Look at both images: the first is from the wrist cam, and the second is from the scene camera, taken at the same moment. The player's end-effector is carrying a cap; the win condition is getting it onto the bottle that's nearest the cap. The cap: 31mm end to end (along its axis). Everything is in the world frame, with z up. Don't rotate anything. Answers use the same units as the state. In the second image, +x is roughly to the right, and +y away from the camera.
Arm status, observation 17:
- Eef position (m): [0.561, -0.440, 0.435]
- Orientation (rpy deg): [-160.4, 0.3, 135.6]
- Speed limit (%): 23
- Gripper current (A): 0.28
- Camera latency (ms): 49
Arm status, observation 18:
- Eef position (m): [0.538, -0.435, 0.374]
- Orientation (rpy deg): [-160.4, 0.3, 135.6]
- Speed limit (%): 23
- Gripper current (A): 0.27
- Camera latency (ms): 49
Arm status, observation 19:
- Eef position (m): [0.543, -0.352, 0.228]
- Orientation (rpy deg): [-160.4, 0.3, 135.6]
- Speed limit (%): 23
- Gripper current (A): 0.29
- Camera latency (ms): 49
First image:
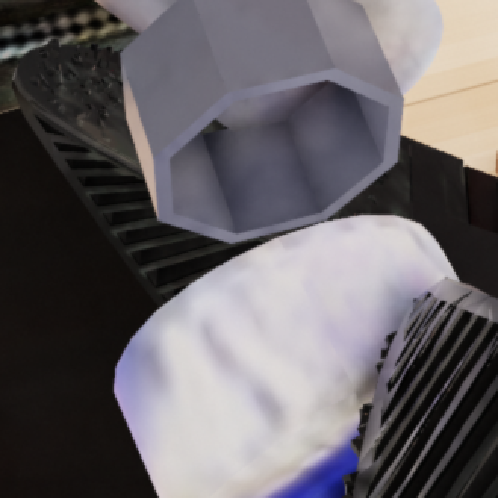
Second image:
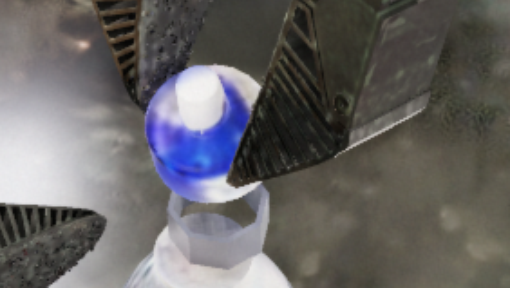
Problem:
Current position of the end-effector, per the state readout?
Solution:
[0.543, -0.352, 0.228]

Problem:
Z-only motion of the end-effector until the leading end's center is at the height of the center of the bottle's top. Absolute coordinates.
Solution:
[0.543, -0.352, 0.213]

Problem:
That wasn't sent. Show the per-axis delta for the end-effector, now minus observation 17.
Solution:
[-0.018, 0.088, -0.207]
